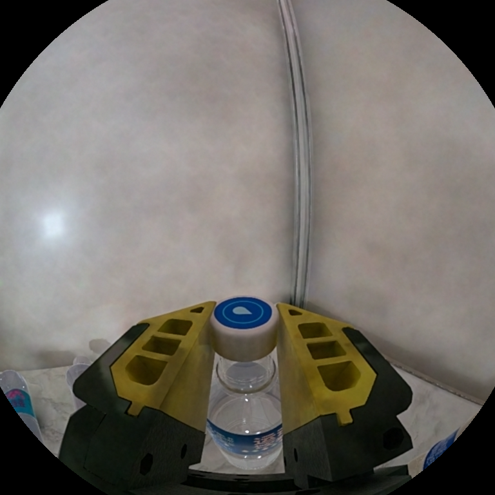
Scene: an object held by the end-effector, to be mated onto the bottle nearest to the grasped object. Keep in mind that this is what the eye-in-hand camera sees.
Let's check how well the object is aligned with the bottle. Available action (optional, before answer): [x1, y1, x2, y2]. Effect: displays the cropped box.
[180, 280, 290, 390]
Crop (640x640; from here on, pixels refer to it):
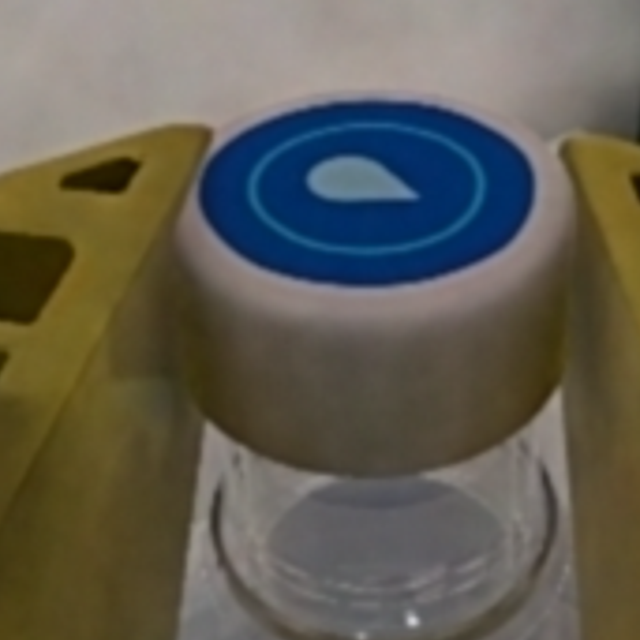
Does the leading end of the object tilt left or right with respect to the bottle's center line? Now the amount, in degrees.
1° left
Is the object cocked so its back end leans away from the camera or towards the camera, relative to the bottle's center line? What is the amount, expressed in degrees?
1° away
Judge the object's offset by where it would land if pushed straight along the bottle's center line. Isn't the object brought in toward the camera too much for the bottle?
No
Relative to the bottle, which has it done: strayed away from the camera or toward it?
away
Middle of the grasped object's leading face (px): (372, 337)
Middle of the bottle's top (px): (377, 403)
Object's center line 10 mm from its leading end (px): (368, 239)
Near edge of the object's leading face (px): (380, 481)
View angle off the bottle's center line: 44°
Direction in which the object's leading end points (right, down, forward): [0.02, 0.96, 0.27]
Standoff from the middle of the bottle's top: 5.8 mm
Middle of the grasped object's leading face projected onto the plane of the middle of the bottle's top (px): (375, 387)
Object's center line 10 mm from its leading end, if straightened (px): (366, 240)
